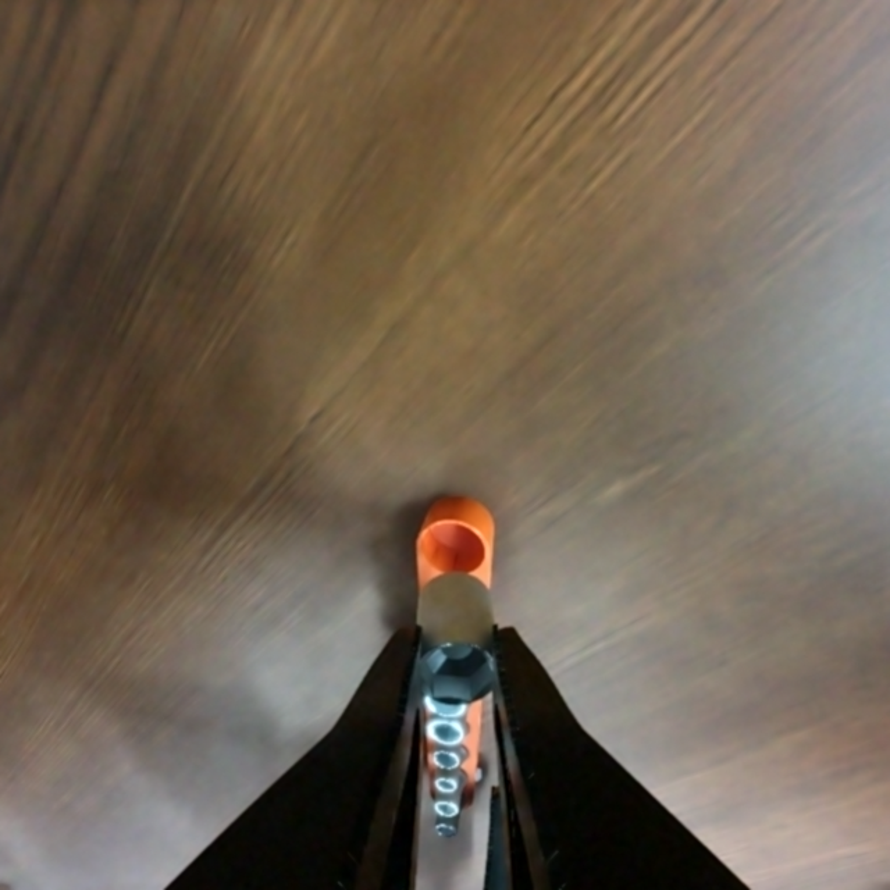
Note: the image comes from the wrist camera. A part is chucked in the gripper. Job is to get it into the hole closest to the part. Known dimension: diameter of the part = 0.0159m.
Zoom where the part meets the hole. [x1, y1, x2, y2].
[320, 490, 550, 720]
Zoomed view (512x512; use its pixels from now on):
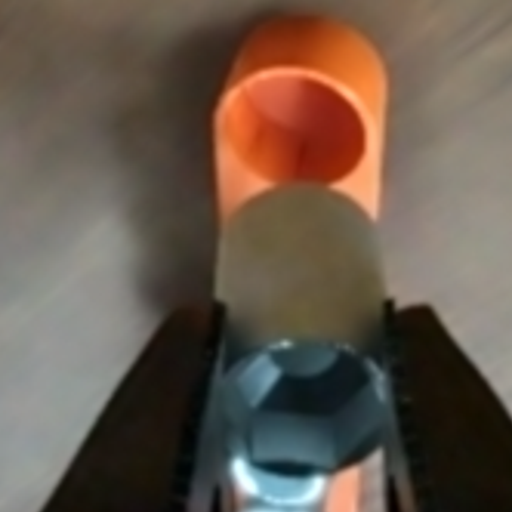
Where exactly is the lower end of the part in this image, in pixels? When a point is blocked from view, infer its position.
(299, 246)
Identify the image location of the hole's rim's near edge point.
(308, 76)
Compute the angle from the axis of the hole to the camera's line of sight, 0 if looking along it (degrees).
39.4°
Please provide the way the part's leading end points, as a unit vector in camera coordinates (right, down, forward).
[0.00, -0.37, 0.93]
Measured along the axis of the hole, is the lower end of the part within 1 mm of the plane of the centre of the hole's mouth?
No
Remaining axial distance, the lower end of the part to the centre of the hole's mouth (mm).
17.7 mm
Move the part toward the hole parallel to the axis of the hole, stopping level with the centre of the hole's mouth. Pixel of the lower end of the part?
(325, 132)
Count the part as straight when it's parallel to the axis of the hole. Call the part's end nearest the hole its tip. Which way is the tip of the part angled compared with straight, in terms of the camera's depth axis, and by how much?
Away from the camera, 7.2°
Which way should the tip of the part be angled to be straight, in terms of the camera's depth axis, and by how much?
Toward the camera, 7.2°
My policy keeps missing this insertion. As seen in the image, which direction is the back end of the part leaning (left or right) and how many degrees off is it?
Right, 9.3 degrees
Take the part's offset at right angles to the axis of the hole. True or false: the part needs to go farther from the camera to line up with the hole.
True
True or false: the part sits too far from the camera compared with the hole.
False
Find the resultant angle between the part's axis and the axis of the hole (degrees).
11.8°
